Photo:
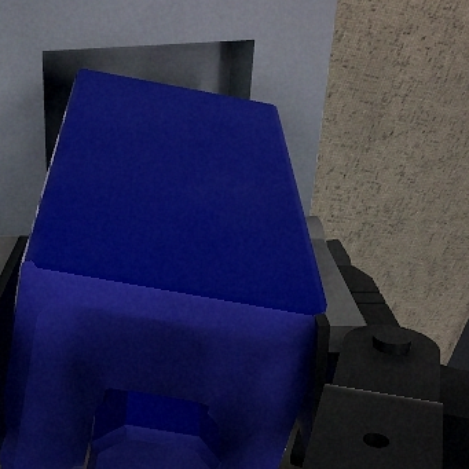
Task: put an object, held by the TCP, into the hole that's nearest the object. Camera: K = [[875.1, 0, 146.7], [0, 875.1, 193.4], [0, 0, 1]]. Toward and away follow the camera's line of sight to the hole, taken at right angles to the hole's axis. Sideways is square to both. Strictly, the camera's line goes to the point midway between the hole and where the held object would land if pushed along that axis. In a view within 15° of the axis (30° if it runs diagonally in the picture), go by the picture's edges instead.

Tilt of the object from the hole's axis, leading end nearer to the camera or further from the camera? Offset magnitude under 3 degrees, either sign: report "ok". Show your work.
Leading end at x=159, y=174
50 mm back along its center line: x=153, y=302
If it were straight, that would be at x=227, y=298
The difference has a component of 26.0 px nearer to the camera
At about 4.41 px/mm, that's 26.0 / 4.41 = 5.9 mm
Its back end leans asin(5.9 / 50) = 7° that way, so its leading end points further from the camera
So: further

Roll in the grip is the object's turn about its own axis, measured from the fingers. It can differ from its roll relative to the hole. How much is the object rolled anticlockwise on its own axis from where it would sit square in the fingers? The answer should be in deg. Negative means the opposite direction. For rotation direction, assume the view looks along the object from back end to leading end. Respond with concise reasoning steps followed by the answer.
Across its leading end, its midline runs from x=63, y=156 to x=254, y=191
Square in the fingers, that would run from x=62, y=173 to x=256, y=175
So it's rolled about 11° clockwise
So: -11

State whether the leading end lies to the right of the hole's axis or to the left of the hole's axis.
left

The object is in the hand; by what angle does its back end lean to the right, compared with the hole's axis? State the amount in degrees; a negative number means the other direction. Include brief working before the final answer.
Leading end at x=159, y=174
50 mm back along its center line: x=153, y=302
If it were straight, that would be at x=227, y=298
The difference has a component of 66.1 px to the left
At about 5.59 px/mm, that's 66.1 / 5.59 = 11.8 mm
Its back end leans asin(11.8 / 50) = 14° that way, so its leading end points to the right
So: -14

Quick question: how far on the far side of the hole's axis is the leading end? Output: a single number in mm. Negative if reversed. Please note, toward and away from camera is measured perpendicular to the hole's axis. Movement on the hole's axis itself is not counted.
2.1

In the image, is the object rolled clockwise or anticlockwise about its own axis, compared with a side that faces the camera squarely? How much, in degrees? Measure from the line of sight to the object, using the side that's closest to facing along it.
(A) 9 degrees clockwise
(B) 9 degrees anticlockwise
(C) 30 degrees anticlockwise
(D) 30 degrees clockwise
A

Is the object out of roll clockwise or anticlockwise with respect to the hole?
clockwise

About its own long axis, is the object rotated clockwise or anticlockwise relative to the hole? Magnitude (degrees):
clockwise, 9 degrees
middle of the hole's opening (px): x=148, y=144
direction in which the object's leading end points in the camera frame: [0.03, -0.47, 0.88]
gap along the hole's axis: 11.2 mm
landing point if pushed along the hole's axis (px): x=147, y=153
